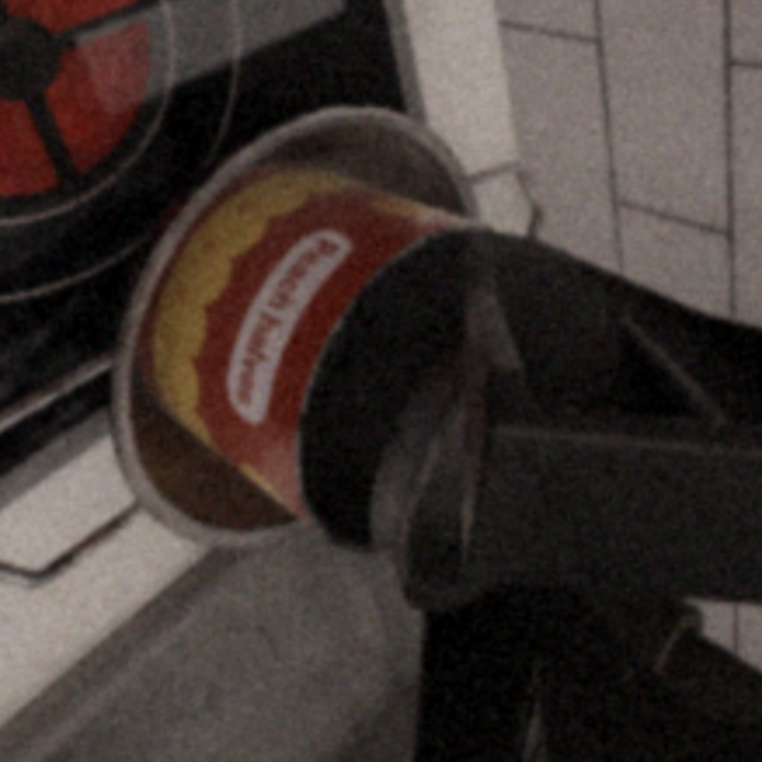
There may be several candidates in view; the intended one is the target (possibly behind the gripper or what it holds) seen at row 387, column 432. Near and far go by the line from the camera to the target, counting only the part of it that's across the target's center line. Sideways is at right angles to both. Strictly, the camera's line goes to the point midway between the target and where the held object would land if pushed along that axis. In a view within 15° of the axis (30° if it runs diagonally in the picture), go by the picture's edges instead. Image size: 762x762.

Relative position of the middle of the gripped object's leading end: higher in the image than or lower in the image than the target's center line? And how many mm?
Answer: Lower, 0.8 mm

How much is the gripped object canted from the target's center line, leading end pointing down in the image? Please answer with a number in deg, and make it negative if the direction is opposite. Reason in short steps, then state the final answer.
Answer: Leading end at (489, 423)
10 mm back along its center line: (530, 452)
If it were straight, that would be at (530, 445)
The difference has a component of 5.3 px down in the image
At about 5.66 px/mm, that's 5.3 / 5.66 = 0.9 mm
Its tail end leans asin(0.9 / 10) = 5° that way, so its leading end points up in the image
=> -5

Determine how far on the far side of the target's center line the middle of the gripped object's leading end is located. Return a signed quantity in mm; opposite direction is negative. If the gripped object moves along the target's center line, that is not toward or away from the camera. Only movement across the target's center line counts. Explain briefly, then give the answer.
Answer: Leading end at (489, 423), target at (432, 387)
Gap along the axis ≈ 10.5 mm
Pushed straight in, it lands at (449, 402)
Its miss has a component of 22.0 px away from the camera
Scale that way ≈ 3.09 px/mm
Offset = 22.0 / 3.09 = 7.1 mm
=> +7.1

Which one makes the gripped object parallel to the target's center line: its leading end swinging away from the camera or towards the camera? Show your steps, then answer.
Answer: Leading end at (489, 423)
10 mm back along its center line: (530, 452)
If it were straight, that would be at (530, 445)
The difference has a component of 3.3 px away from the camera
At about 2.79 px/mm, that's 3.3 / 2.79 = 1.2 mm
Its tail end leans asin(1.2 / 10) = 7° that way, so its leading end points towards the camera
=> Away
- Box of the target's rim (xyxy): [299, 230, 535, 544]
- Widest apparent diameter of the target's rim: 338 px
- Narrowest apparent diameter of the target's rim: 201 px
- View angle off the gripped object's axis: 64°
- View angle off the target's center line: 53°
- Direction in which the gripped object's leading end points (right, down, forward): [-0.74, -0.37, 0.56]
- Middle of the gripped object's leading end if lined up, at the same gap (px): (472, 409)
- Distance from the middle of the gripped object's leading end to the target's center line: 7.2 mm
